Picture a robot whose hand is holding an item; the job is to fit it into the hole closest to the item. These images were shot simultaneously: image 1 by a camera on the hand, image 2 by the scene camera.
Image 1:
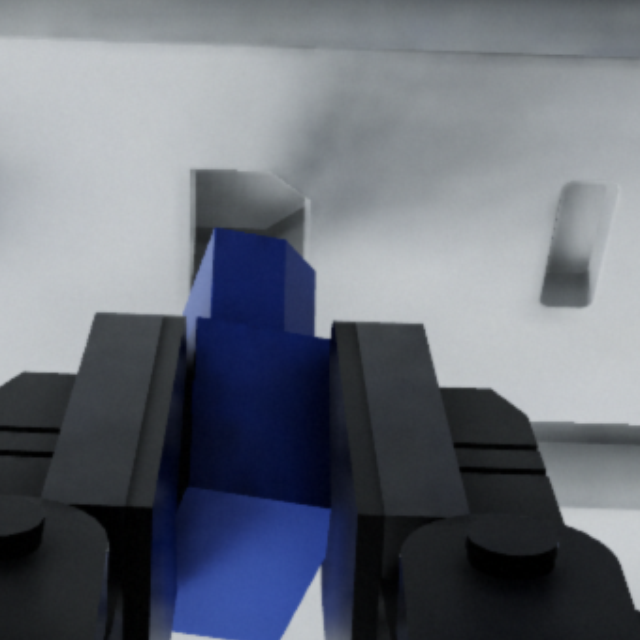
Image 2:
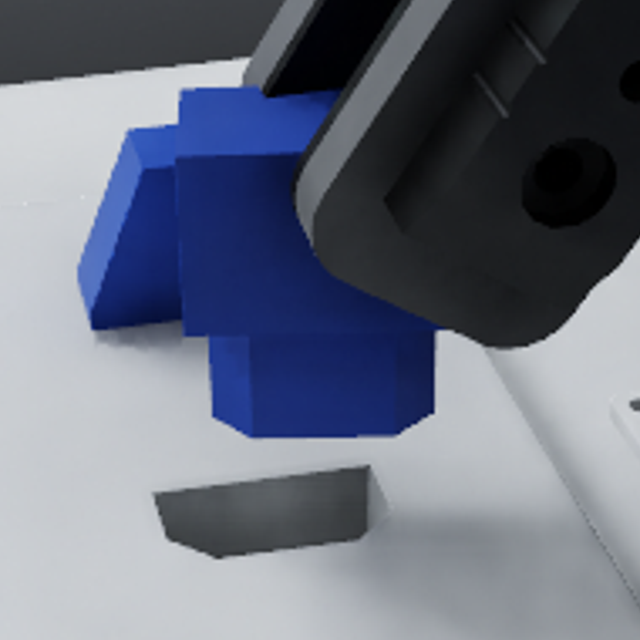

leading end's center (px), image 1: (244, 301)
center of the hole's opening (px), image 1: (248, 243)
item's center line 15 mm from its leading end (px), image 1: (238, 454)
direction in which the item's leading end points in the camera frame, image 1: [0.03, -0.74, 0.67]
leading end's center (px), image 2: (322, 406)
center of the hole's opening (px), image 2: (274, 512)
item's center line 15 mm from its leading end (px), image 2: (320, 241)
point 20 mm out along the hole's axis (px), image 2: (272, 301)
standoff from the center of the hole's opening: 9.7 mm
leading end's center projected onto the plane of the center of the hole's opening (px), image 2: (322, 504)
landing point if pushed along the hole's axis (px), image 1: (247, 213)

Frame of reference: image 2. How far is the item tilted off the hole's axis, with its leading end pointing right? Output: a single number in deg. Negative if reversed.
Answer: 1

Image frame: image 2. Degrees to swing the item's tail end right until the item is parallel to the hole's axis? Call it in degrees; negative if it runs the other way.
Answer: 1

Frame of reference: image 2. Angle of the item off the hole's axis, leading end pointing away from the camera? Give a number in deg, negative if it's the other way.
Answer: 0

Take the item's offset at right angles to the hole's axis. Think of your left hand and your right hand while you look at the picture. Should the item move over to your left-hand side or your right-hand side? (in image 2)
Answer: It should move over to the left-hand side.

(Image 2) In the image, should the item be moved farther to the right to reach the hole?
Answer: No

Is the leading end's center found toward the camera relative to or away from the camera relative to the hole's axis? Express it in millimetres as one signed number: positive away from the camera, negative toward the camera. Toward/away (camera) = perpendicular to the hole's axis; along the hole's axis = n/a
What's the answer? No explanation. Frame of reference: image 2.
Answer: 1.1

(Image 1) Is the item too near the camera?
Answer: Yes

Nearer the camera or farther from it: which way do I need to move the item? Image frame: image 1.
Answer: Farther from it.
